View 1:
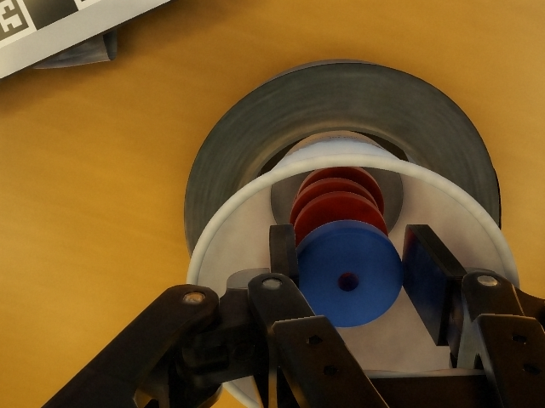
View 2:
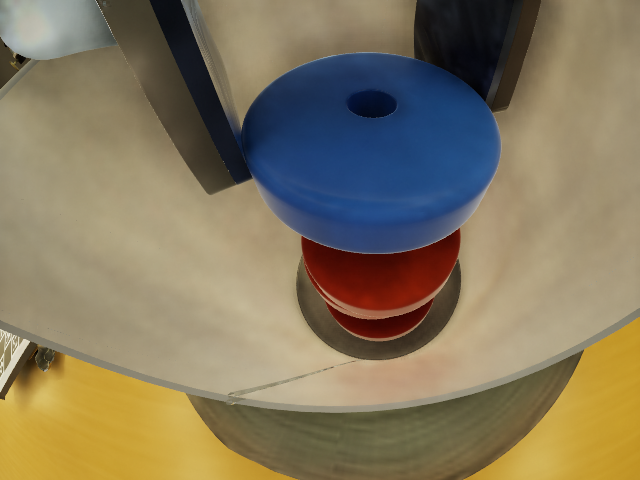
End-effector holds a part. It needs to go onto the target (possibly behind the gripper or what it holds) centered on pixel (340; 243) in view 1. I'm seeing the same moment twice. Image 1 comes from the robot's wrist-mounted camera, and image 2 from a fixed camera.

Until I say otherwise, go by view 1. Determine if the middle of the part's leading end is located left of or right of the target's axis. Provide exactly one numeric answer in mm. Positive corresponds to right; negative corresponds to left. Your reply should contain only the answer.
0.1
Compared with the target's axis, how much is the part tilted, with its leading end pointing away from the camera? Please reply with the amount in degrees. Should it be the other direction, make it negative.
-3
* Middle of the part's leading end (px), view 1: (343, 267)
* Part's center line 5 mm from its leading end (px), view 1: (345, 274)
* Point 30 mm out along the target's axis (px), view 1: (344, 279)
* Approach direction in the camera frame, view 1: [0.08, -0.32, 0.94]
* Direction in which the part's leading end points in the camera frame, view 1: [-0.03, -0.35, 0.94]
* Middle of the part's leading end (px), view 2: (370, 153)
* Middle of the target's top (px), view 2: (379, 225)
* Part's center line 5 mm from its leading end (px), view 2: (371, 129)
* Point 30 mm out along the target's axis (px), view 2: (366, 116)
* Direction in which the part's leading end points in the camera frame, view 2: [0.11, 0.48, 0.87]
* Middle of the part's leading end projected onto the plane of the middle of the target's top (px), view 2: (379, 224)
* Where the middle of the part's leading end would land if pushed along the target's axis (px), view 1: (340, 242)
